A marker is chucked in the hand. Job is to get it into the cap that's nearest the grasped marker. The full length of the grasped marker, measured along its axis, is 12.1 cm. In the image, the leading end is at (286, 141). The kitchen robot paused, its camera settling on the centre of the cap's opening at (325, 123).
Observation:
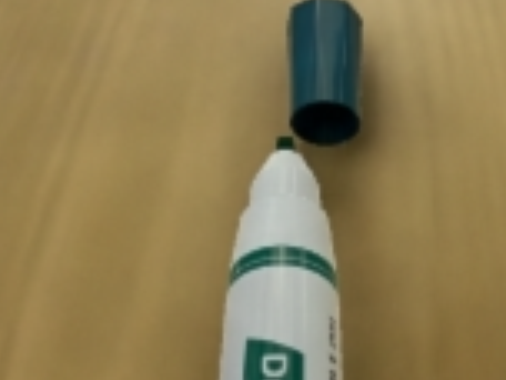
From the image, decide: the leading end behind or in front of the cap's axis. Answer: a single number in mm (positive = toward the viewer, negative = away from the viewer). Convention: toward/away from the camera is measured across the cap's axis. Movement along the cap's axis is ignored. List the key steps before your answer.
Leading end at (286, 141), cap at (325, 123)
Gap along the axis ≈ 11.5 mm
Pushed straight in, it lands at (288, 100)
Its miss has a component of 22.2 px toward the viewer
Scale that way ≈ 3.29 px/mm
Offset = 22.2 / 3.29 = 6.7 mm
Final answer: +6.7

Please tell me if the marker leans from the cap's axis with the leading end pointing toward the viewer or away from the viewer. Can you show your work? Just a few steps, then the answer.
If it were straight, the marker would be seen about 48° from end-on
It's seen about 39° from end-on
Its back end leans 48 - 39 = 9° toward the viewer, so its leading end points away from the viewer
Final answer: Away

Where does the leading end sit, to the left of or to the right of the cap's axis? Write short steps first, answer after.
Leading end at (286, 141), cap at (325, 123)
Gap along the axis ≈ 11.5 mm
Pushed straight in, it lands at (288, 100)
Its miss has a component of 37.2 px to the left
Scale that way ≈ 4.99 px/mm
Offset = 37.2 / 4.99 = 7.5 mm
Final answer: Left

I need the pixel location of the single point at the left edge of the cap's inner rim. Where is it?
(293, 123)

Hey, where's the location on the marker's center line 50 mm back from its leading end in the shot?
(282, 345)

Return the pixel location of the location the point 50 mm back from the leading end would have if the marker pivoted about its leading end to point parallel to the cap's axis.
(278, 371)

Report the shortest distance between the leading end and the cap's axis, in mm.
10.0 mm
